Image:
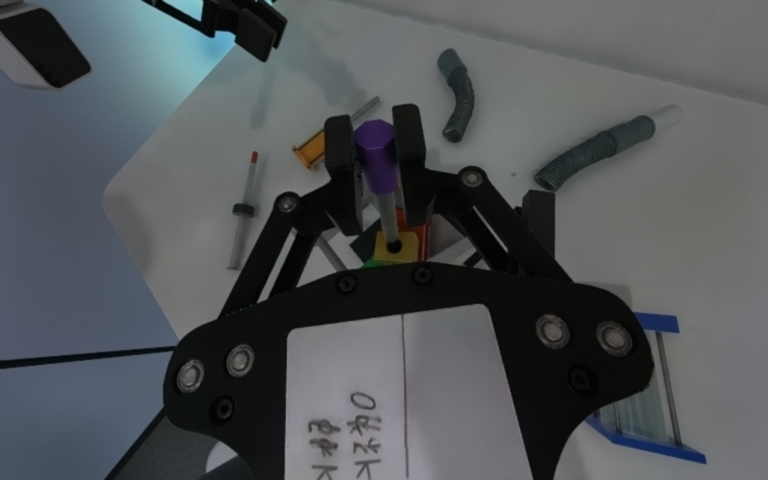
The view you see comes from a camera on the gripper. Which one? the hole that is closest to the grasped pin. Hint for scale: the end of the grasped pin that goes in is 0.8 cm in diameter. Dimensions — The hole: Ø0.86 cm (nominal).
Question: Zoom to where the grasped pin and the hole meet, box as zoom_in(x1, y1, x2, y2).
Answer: zoom_in(340, 190, 440, 290)
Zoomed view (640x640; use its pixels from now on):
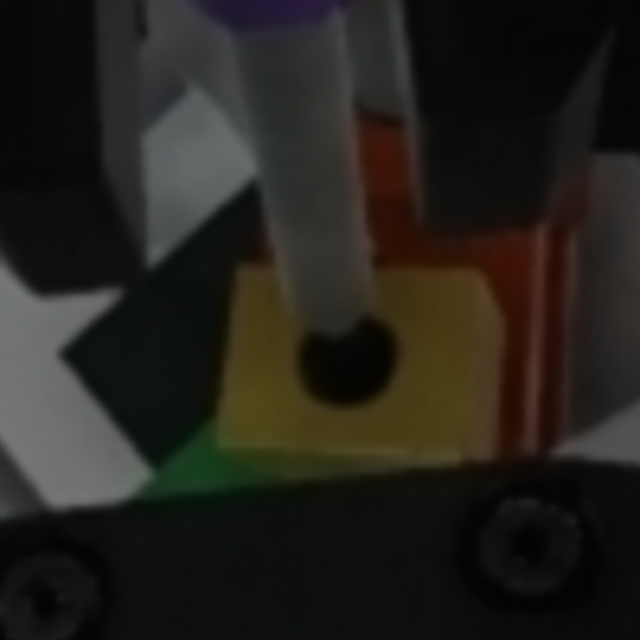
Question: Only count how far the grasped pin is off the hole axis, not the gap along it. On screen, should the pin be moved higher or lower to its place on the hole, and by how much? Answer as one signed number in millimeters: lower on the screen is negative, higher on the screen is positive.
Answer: -3.5 mm
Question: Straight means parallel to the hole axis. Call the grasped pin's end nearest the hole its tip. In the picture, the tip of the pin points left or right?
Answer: left
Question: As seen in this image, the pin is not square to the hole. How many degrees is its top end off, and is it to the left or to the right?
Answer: 10 degrees, to the right
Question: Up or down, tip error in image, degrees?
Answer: Down 8°
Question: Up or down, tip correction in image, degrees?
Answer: Up 8°
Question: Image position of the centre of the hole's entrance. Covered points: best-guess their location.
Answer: (347, 357)
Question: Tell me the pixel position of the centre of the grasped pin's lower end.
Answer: (332, 311)
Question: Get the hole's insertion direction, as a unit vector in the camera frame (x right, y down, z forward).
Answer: [0.27, 0.30, 0.91]
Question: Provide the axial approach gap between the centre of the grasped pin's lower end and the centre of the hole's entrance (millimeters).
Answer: 3.5 mm
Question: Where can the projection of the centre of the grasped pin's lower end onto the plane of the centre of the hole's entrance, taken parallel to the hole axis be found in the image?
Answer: (341, 322)
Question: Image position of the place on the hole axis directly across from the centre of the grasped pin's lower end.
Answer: (338, 346)
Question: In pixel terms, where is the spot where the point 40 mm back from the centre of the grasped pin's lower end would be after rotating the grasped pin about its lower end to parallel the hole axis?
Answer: (193, 133)
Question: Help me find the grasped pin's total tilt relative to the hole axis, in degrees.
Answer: 12°
